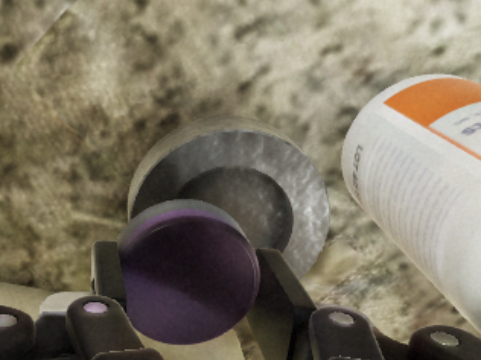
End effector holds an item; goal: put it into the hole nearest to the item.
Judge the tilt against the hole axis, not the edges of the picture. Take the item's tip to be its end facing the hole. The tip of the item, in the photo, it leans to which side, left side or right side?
left

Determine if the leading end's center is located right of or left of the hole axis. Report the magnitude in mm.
Left, 17 mm

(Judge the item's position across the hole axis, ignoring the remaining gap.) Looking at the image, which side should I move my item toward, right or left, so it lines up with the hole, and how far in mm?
Right, 17 mm
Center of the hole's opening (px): (228, 226)
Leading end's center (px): (179, 262)
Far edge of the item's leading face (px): (197, 318)
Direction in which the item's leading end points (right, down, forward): [-0.03, -0.38, 0.93]
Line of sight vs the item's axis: 29°
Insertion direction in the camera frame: [0.04, -0.39, 0.92]
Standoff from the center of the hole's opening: 25 mm
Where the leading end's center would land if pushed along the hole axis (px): (172, 226)
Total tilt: 4°
